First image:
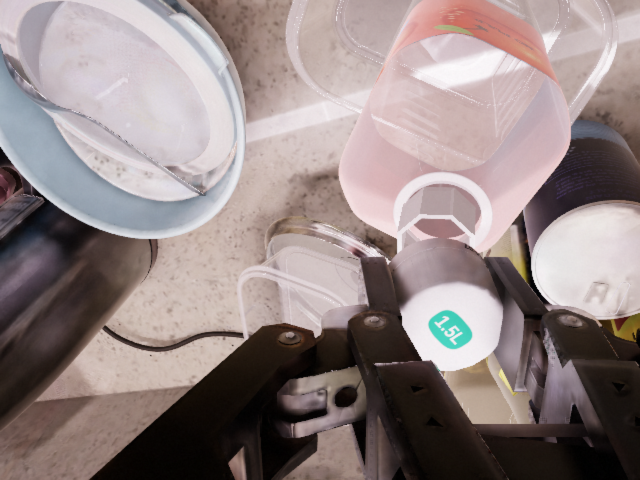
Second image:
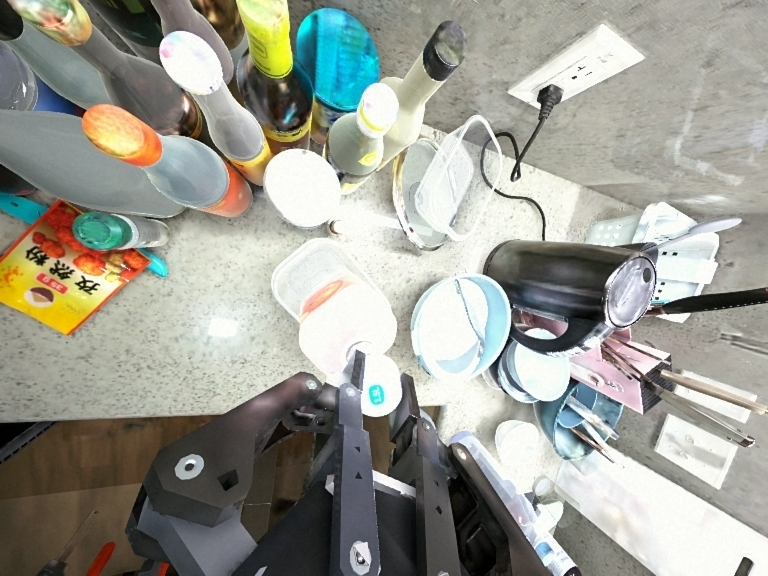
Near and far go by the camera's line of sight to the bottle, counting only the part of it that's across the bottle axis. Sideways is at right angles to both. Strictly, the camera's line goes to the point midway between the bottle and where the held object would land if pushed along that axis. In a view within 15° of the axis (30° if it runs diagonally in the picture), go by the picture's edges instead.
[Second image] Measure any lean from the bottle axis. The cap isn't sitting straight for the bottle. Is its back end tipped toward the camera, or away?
Toward
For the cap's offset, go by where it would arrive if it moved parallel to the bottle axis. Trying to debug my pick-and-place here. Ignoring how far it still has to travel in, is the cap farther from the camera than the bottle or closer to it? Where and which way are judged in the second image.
Closer
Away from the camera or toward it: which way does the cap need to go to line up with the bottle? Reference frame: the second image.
away
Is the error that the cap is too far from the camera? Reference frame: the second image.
No
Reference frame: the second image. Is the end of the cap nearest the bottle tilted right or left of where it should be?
right
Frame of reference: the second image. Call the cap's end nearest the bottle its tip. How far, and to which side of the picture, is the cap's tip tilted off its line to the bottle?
12° to the right
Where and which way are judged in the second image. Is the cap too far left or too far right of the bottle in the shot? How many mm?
Right, 1.4 mm
